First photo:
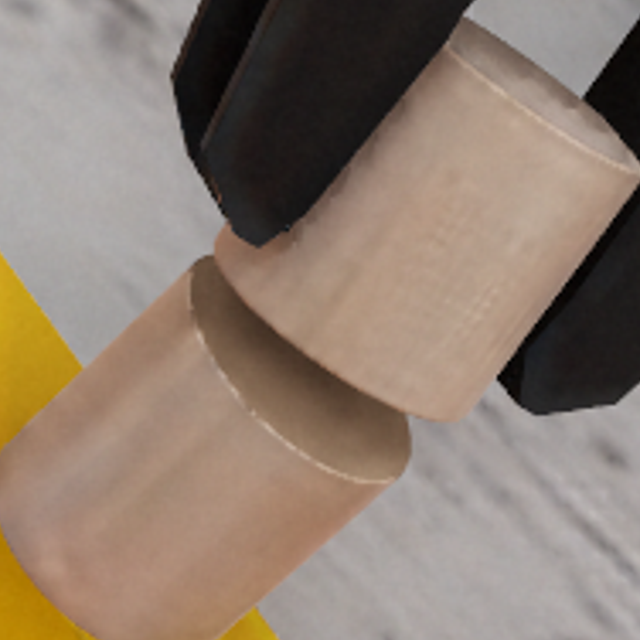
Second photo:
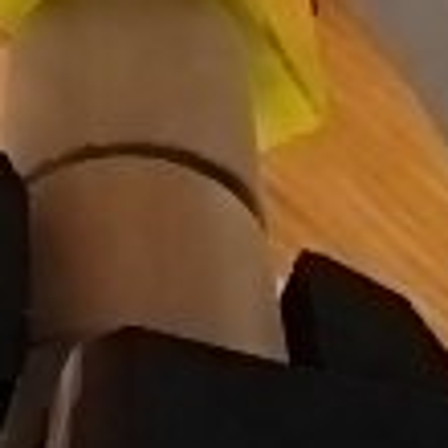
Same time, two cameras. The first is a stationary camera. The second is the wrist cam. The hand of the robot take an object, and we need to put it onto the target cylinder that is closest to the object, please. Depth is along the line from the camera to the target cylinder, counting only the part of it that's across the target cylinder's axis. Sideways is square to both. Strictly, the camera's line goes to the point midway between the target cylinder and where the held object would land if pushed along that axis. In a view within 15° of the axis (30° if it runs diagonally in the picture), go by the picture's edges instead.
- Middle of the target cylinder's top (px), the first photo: [304, 364]
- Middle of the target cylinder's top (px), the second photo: [128, 243]

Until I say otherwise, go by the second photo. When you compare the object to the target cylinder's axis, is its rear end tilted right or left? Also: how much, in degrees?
Left, 0.6°

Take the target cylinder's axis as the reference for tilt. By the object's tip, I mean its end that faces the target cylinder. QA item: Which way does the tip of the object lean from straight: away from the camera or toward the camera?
The tip leans 14.5° away from the camera.
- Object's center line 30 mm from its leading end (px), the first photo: [523, 78]
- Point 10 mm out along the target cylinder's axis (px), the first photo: [374, 299]
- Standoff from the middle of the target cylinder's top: 0.5 cm
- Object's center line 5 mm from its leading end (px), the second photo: [126, 307]
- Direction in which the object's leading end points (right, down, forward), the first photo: [-0.60, 0.79, 0.16]
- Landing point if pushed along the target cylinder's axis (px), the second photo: [127, 244]
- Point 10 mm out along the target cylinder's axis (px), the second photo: [129, 315]
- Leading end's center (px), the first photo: [339, 331]
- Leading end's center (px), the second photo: [127, 280]
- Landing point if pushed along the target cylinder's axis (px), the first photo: [303, 364]
